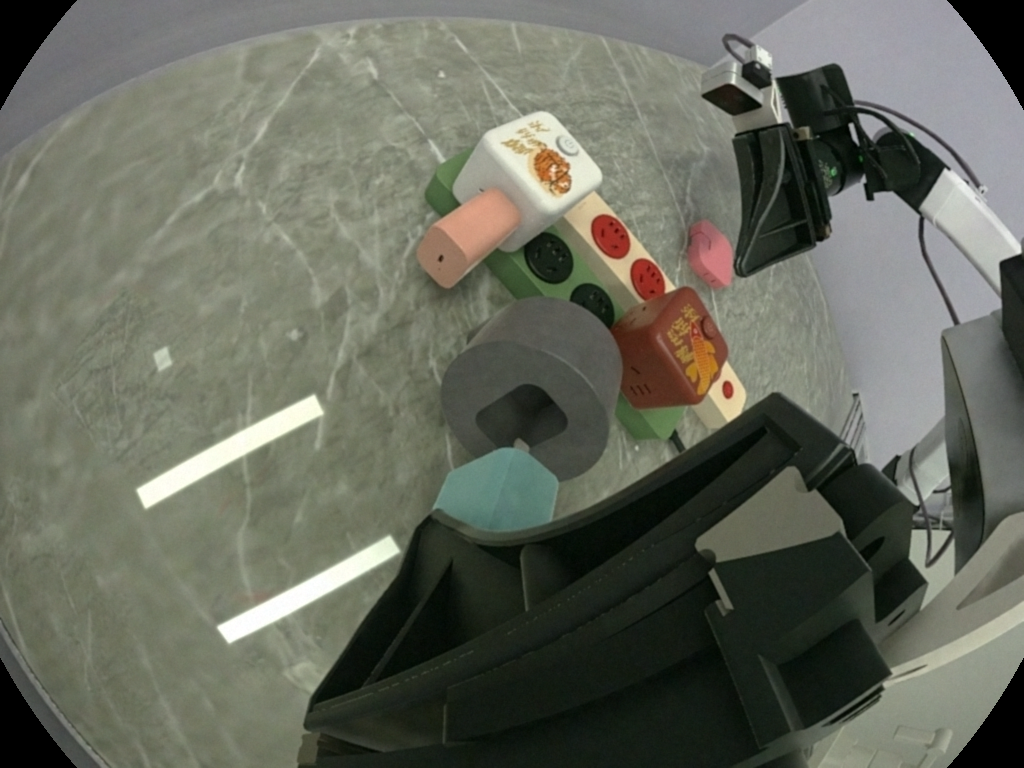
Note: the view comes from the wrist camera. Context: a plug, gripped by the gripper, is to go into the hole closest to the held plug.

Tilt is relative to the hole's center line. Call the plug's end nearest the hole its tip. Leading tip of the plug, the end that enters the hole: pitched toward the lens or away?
Toward the lens

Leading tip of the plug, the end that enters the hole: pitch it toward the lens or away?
Away

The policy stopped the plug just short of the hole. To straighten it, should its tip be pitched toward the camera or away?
Its tip should be pitched away from the camera.

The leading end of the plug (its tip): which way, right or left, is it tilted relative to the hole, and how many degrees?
Left, 7°

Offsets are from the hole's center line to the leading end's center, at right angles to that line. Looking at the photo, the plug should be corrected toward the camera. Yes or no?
No

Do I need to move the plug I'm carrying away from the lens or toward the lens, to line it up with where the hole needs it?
I need to move it away from the lens.

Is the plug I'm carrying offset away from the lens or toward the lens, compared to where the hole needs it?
It's offset toward the lens.

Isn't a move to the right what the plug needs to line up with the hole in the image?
No
